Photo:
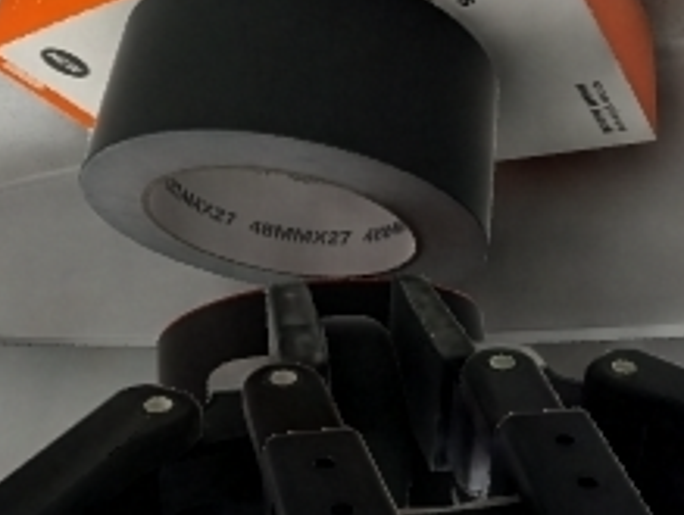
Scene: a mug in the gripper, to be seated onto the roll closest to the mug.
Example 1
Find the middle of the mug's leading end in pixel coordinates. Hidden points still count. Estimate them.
[320, 337]
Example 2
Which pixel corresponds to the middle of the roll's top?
[280, 230]
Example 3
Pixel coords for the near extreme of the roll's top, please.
[287, 136]
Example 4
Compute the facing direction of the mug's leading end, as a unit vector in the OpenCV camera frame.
[-0.04, -0.90, 0.44]
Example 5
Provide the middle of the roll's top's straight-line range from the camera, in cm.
24.1 cm
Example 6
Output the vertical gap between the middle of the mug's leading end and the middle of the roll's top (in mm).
29.1 mm
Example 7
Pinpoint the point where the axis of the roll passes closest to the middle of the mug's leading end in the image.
[261, 328]
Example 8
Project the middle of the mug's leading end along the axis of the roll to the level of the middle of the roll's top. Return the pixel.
[336, 238]
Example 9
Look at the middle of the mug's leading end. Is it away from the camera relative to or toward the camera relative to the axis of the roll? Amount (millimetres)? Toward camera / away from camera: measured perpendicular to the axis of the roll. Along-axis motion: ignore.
Hard to tell from this view: probably between 10.0 mm toward and 2.0 mm away. A closer look or another angle would help.
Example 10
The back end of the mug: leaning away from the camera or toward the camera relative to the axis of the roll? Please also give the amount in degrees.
toward, 4.7°
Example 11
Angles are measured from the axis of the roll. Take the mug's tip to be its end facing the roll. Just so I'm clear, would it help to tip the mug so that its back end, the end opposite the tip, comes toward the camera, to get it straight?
No
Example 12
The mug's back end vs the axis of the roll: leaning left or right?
right
